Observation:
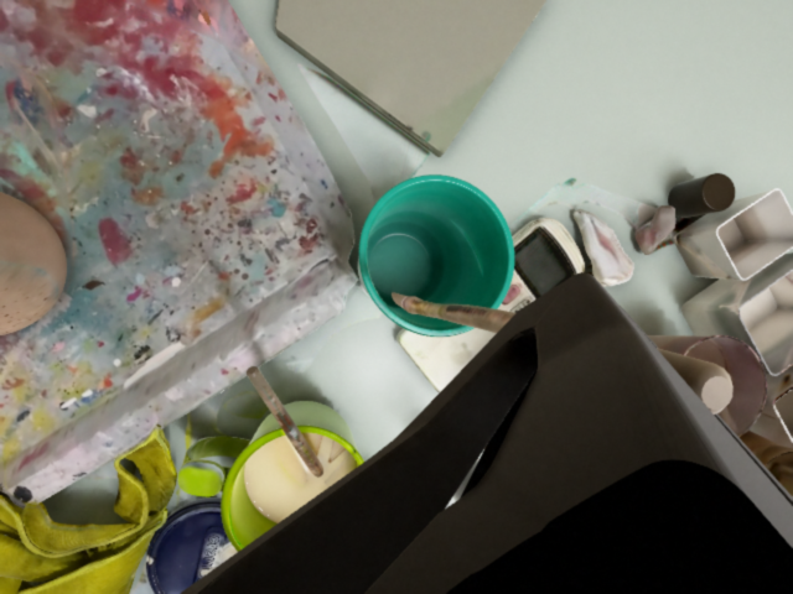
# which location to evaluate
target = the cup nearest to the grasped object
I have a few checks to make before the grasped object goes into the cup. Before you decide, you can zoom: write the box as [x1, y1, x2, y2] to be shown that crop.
[220, 90, 620, 490]
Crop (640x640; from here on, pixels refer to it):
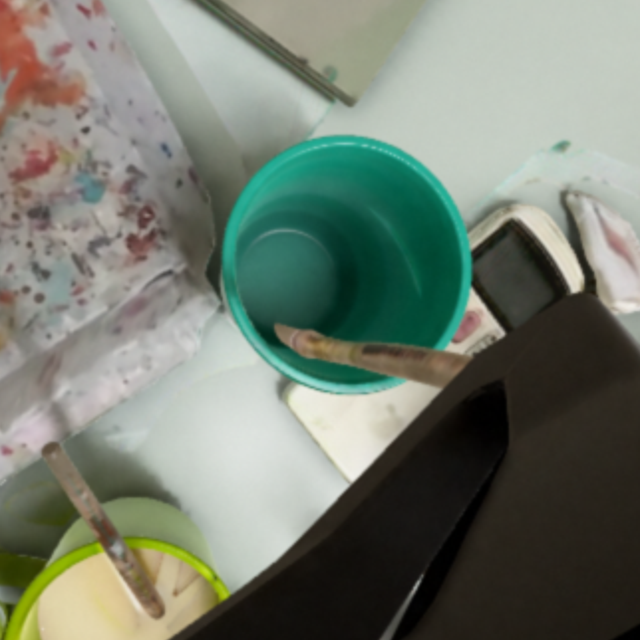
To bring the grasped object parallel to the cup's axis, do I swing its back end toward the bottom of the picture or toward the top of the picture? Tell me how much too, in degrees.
up, 1°
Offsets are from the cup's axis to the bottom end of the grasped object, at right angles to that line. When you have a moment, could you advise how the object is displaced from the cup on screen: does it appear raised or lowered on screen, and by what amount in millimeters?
Lowered, 21.5 mm
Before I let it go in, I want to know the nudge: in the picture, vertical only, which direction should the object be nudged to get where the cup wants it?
Up
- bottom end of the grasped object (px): [278, 331]
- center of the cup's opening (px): [350, 265]
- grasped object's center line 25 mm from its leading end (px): [291, 334]
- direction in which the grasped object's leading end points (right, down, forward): [-0.15, -0.04, 0.99]
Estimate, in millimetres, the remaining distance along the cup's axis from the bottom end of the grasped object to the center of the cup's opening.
Unclear when looking along the axis: roughly 0 to 18 mm. A side view would settle it.
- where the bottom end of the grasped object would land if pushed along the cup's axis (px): [272, 330]
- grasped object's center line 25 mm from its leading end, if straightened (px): [291, 333]
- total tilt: 1°
